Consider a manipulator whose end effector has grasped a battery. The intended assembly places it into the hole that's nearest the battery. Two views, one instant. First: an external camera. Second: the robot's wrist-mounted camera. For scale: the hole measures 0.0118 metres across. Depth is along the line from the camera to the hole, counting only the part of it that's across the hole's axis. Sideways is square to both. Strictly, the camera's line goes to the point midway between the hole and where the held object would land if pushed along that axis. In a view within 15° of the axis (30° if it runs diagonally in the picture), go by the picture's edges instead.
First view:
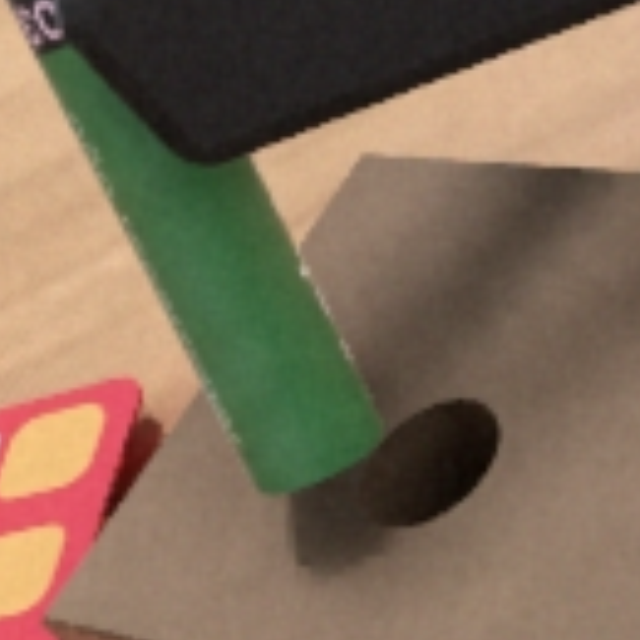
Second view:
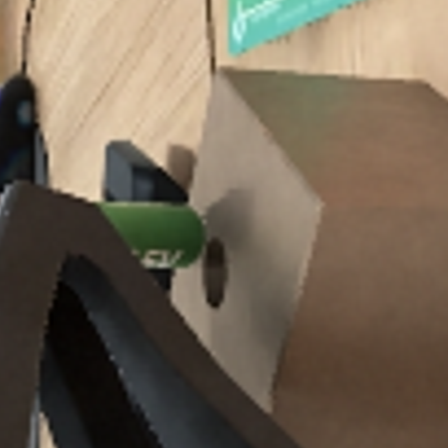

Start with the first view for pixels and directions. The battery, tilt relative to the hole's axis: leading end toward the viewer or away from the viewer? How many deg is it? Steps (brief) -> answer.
If it were straight, the battery would be seen about 54° from end-on
It's seen about 77° from end-on
Its tail end leans 77 - 54 = 23° away from the viewer, so its leading end points toward the viewer
=> 23° toward
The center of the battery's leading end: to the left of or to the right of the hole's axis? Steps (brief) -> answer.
Leading end at [323, 463], hole at [429, 463]
Gap along the axis ≈ 4.7 mm
Pushed straight in, it lands at [358, 503]
Its miss has a component of 79.7 px to the left
Scale that way ≈ 13.82 px/mm
Offset = 79.7 / 13.82 = 5.8 mm
=> left
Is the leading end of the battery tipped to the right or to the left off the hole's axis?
left
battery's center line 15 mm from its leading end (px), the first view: [229, 276]
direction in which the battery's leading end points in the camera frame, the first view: [0.39, 0.87, 0.31]
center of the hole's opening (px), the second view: [214, 273]
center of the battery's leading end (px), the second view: [184, 236]
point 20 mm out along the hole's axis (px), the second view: [95, 270]
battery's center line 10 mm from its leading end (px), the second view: [139, 235]
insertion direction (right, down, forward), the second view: [0.97, 0.05, 0.22]
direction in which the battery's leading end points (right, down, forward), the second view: [0.78, 0.09, 0.62]
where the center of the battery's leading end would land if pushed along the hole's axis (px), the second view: [211, 237]
